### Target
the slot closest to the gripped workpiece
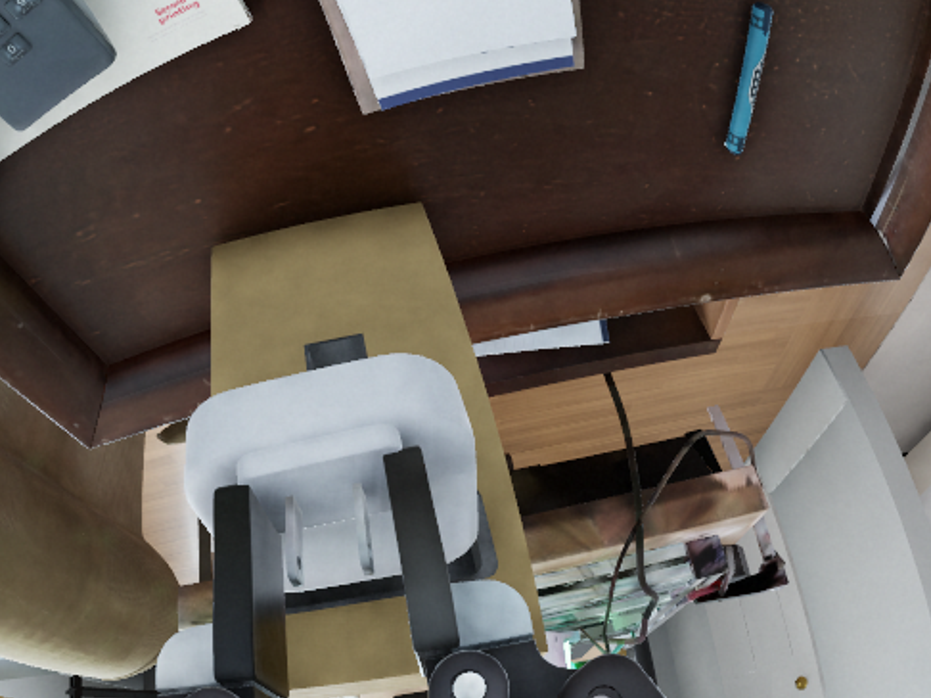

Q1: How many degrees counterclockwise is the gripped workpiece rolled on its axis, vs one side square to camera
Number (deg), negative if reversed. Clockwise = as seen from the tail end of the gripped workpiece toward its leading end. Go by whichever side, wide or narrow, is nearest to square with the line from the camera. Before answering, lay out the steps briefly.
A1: Across its leading end, its midline runs from (282, 561) to (442, 534)
Square to the camera, that would run from (285, 576) to (437, 518)
So it's rolled about 13° clockwise
Final answer: -13
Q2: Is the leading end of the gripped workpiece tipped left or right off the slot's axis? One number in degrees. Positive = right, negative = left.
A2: 0
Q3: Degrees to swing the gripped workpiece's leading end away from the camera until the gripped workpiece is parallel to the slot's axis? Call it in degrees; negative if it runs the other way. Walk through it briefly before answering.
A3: If it were straight, the gripped workpiece would be seen about 21° from end-on
It's seen about 28° from end-on
Its tail end leans 28 - 21 = 7° farther from the camera, so its leading end points closer to the camera
Final answer: +7
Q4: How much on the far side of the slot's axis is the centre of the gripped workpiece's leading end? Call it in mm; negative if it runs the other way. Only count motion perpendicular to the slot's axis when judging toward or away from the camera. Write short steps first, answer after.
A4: Leading end at (361, 548), slot at (364, 552)
Gap along the axis ≈ 10.8 mm
Pushed straight in, it lands at (366, 560)
Its miss has a component of 8.6 px closer to the camera
Scale that way ≈ 3.28 px/mm
Offset = 8.6 / 3.28 = 2.6 mm
Final answer: -2.6
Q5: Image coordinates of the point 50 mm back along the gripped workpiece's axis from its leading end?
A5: (318, 437)
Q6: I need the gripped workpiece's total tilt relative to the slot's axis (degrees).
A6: 7 deg
